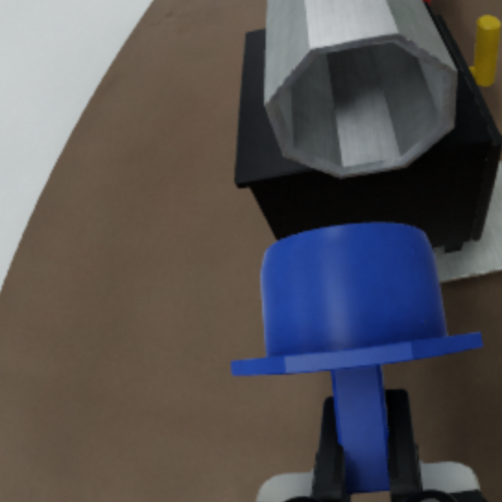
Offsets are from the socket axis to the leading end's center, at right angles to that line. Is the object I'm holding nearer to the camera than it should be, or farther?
It's farther than it should be.

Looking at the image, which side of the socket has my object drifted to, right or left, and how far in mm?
Left, 12 mm

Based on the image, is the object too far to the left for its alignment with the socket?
Yes

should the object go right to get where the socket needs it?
yes

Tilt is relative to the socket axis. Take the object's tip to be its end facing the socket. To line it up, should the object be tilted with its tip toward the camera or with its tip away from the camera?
Tilt it 14° with its tip away from the camera.

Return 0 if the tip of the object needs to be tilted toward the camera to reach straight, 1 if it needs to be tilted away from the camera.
1

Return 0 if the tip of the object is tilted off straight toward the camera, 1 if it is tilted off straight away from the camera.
0
